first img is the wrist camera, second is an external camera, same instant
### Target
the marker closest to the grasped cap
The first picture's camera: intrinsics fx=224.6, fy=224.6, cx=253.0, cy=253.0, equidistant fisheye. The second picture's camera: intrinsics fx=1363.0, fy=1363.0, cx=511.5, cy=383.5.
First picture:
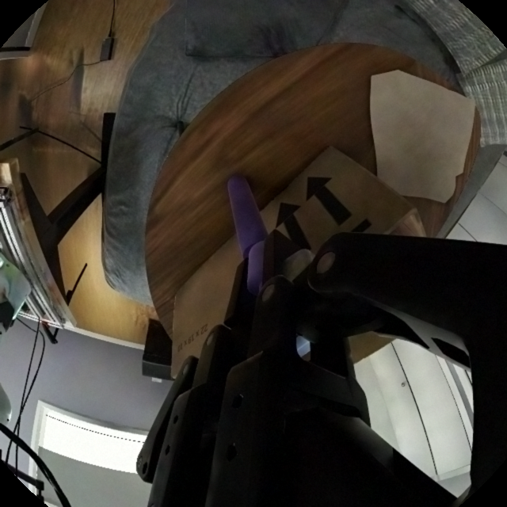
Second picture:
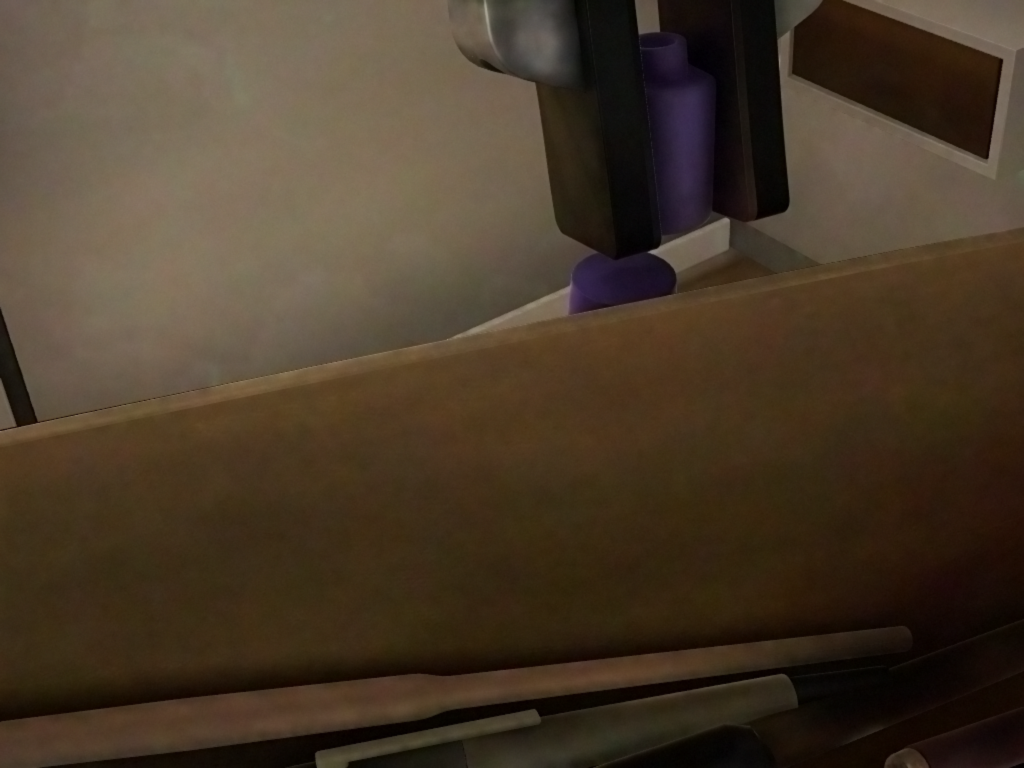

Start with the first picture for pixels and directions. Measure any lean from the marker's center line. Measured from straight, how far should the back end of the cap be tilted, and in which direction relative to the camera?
6°, away from the camera

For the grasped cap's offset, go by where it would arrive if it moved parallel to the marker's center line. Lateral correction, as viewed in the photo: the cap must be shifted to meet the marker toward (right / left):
Left

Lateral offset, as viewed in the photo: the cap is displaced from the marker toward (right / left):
Right

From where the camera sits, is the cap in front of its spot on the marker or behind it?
in front

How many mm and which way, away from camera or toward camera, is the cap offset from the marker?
6 mm toward the camera.

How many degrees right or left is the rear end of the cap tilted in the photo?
6° left.
